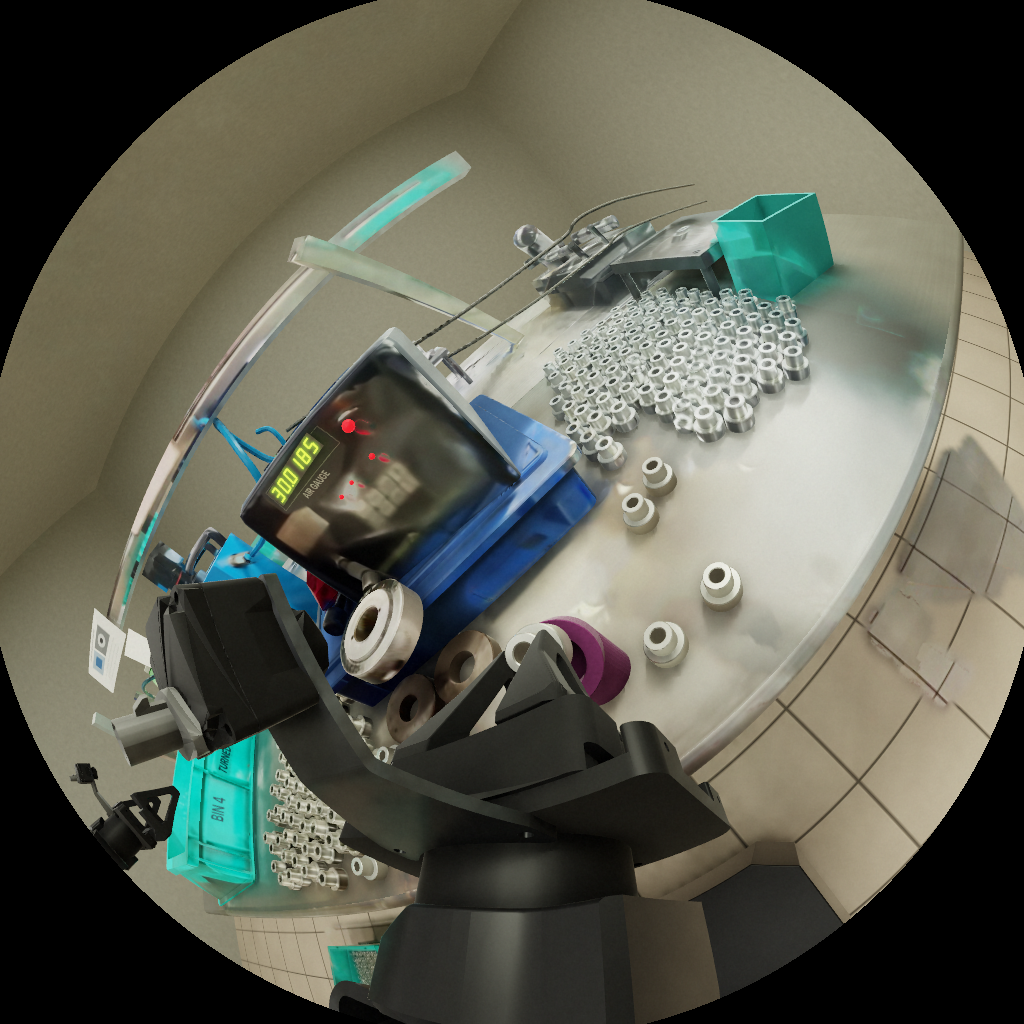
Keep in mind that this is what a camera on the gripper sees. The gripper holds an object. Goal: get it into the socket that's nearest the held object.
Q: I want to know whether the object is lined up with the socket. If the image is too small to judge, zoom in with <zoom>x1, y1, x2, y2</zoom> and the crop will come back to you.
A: <zoom>460, 580, 620, 740</zoom>
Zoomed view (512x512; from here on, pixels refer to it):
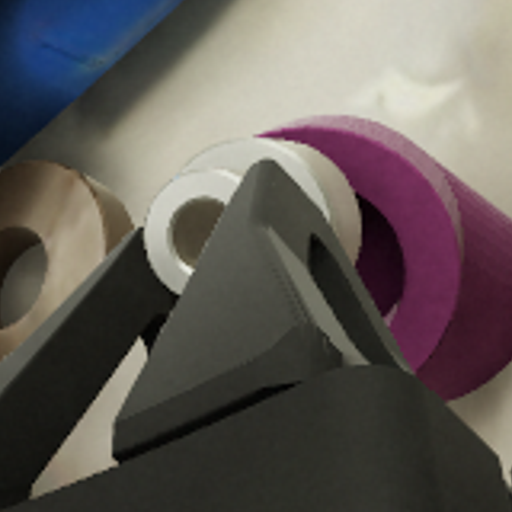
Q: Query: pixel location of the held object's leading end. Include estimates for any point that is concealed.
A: (273, 229)
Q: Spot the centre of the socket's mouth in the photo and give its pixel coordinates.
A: (308, 274)
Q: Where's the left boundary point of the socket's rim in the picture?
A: (213, 271)
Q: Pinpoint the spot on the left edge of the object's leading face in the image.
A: (190, 226)
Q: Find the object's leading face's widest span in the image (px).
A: 179
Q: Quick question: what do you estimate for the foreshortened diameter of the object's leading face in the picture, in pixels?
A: 169
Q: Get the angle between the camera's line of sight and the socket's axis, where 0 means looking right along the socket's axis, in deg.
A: 14.2
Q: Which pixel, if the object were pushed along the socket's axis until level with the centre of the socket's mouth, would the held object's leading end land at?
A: (281, 222)
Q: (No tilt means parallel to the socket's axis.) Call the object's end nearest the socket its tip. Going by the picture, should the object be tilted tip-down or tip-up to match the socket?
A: tip-up
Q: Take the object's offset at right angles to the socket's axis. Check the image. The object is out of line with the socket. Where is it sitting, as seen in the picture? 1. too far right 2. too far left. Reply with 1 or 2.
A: 2
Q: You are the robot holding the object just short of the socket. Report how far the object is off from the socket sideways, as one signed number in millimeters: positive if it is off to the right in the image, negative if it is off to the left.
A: -4.6 mm
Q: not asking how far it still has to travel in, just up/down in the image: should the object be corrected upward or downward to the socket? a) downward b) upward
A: a
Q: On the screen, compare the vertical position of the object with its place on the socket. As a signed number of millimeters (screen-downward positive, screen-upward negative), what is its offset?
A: -8.7 mm
